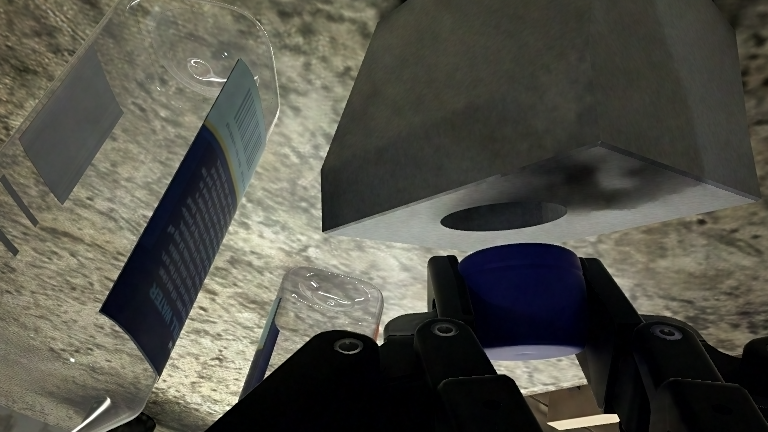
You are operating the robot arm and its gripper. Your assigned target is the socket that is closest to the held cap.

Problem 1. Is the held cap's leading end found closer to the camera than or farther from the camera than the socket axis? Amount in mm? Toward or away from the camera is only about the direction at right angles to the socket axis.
closer, 0.7 mm
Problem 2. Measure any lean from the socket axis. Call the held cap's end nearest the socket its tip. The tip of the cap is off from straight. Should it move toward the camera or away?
toward
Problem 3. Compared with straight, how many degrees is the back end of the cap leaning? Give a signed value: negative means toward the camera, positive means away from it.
-7°
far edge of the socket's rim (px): [504, 230]
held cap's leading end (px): [516, 259]
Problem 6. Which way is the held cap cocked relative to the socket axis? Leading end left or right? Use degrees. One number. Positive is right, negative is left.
0
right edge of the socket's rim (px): [567, 212]
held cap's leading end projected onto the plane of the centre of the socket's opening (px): [512, 216]
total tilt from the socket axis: 7°
